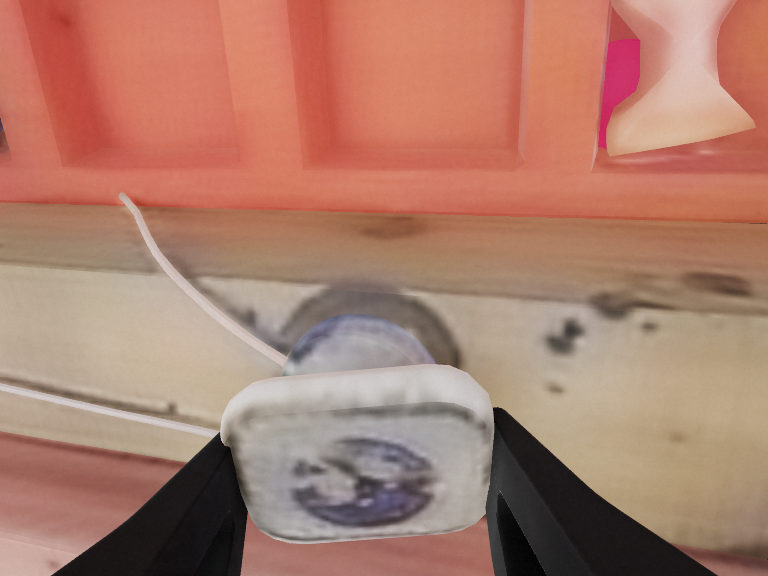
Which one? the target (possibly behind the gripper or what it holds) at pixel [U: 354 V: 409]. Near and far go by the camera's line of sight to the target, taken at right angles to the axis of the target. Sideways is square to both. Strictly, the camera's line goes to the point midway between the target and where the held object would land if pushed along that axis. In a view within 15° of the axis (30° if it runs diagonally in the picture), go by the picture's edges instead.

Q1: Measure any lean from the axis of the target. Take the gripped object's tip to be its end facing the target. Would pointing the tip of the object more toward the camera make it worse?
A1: Yes
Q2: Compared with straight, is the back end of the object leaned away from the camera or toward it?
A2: Away from the camera
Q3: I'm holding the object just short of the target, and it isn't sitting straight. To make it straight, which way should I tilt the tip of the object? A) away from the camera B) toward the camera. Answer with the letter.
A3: A
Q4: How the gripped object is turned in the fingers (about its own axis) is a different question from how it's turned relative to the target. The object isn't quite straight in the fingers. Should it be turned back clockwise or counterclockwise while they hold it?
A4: It should be turned back clockwise, 6 degrees.
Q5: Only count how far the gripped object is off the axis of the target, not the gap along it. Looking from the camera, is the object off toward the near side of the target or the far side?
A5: Near side
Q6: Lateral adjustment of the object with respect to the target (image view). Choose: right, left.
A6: Left
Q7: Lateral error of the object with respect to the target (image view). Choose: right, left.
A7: Right
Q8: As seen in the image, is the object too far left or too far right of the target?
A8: Too far right
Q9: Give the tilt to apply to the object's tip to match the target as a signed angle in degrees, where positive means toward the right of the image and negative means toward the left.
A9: +18°
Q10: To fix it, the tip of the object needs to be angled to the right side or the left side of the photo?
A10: It needs to be angled to the right side.
